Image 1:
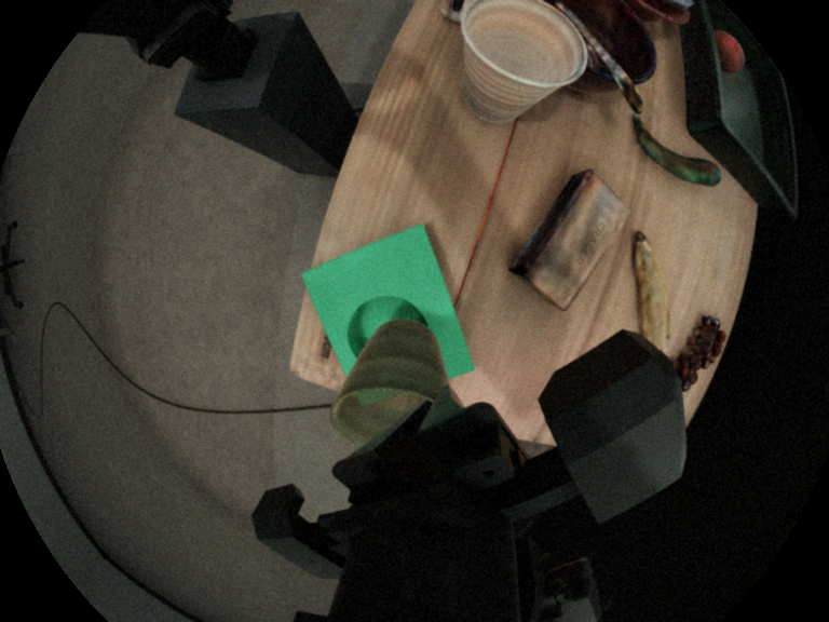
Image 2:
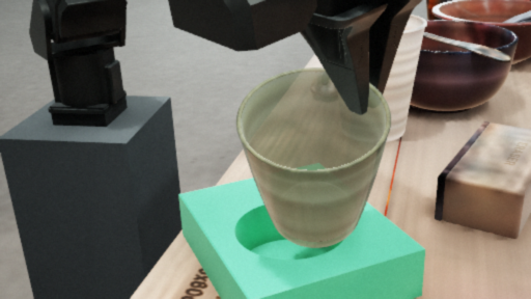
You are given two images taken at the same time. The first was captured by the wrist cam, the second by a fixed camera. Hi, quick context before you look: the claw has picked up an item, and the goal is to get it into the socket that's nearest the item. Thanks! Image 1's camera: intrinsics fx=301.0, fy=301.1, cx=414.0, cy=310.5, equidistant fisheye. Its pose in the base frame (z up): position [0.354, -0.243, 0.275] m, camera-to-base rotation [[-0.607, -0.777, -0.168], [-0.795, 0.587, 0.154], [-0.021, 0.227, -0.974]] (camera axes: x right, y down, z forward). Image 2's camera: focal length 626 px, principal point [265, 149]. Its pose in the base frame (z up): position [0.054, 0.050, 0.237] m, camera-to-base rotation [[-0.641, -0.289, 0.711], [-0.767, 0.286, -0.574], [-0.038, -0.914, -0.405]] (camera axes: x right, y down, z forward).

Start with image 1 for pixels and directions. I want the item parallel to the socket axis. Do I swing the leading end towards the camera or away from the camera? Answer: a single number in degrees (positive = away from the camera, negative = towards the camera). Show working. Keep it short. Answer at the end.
If it were straight, the item would be seen about 20° from end-on
It's seen about 42° from end-on
Its rear end leans 42 - 20 = 22° away from the camera, so its leading end points towards the camera
=> 22
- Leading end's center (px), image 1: [405, 343]
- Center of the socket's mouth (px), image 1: [387, 336]
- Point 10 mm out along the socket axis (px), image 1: [386, 340]
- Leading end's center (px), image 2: [315, 213]
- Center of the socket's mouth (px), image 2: [290, 227]
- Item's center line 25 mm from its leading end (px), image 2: [314, 186]
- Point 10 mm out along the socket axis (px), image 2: [290, 213]
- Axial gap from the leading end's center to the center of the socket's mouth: 10.9 mm
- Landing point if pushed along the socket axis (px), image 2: [315, 228]
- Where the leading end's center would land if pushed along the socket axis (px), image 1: [405, 339]

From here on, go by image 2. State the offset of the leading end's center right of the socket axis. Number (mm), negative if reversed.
15.4

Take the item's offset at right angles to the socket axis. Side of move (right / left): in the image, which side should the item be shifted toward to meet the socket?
Left

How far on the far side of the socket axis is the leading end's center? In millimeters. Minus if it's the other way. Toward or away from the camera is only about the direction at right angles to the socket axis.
-1.2
